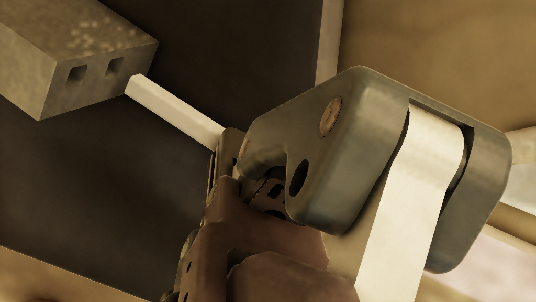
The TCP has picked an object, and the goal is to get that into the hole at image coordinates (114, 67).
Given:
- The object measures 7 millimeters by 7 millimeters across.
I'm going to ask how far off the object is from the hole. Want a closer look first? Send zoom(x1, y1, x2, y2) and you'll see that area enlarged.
zoom(80, 40, 200, 160)
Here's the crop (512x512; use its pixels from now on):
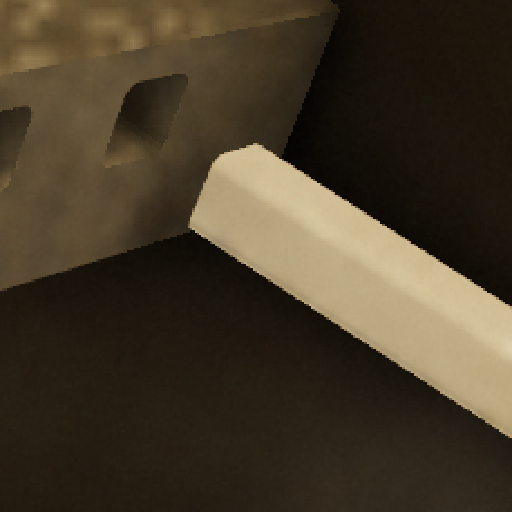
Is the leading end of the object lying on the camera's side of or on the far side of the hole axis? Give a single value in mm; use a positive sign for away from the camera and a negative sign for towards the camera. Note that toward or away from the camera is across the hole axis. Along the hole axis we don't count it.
6.4
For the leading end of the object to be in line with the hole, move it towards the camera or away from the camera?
towards
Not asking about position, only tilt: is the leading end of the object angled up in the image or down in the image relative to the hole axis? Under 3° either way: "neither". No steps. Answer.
neither
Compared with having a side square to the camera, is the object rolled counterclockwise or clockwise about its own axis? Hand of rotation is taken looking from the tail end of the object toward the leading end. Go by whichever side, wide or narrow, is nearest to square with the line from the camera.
counterclockwise
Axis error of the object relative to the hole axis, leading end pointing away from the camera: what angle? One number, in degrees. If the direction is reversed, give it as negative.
-3
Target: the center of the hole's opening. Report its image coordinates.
(145, 119)
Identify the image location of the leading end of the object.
(224, 186)
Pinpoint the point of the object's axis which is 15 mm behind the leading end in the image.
(377, 285)
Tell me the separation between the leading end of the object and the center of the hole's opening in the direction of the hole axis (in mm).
5.5
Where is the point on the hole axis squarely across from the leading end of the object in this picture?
(200, 157)
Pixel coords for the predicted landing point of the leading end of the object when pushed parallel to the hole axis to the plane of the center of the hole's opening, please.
(172, 150)
